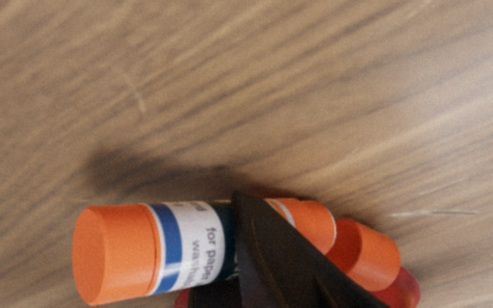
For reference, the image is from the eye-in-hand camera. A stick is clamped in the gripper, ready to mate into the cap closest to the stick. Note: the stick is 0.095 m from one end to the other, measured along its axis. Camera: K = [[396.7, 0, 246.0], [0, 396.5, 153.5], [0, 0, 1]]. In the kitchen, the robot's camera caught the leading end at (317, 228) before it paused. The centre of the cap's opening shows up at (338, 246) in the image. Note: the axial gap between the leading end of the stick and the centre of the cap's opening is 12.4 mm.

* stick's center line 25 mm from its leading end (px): (274, 233)
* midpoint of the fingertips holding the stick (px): (230, 218)
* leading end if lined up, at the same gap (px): (317, 238)
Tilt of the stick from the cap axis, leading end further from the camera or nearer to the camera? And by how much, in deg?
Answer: 13.0 degrees further
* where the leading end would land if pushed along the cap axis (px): (337, 236)
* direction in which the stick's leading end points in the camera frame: [0.75, 0.05, 0.66]
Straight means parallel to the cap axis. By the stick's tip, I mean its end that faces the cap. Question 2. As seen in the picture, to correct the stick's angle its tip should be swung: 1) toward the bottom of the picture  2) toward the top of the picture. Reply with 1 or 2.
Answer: 1
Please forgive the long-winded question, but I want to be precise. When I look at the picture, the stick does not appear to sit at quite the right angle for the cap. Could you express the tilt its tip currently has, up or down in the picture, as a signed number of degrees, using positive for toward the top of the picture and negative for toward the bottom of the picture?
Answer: +18.6°
